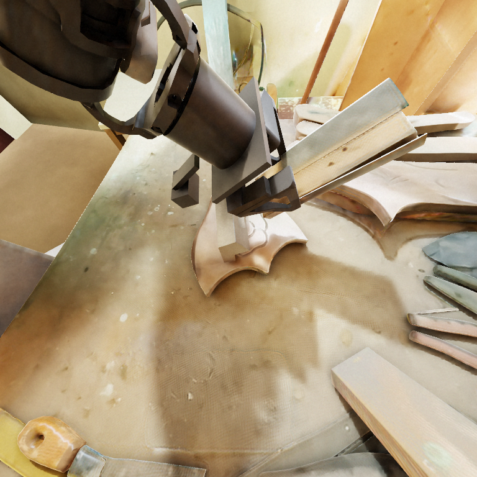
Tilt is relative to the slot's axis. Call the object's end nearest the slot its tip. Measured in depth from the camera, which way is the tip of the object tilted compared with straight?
Away from the camera
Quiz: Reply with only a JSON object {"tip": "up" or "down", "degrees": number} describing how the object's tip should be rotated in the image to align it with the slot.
{"tip": "up", "degrees": 9}
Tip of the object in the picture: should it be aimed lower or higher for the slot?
higher
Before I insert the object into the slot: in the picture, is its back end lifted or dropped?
Lifted
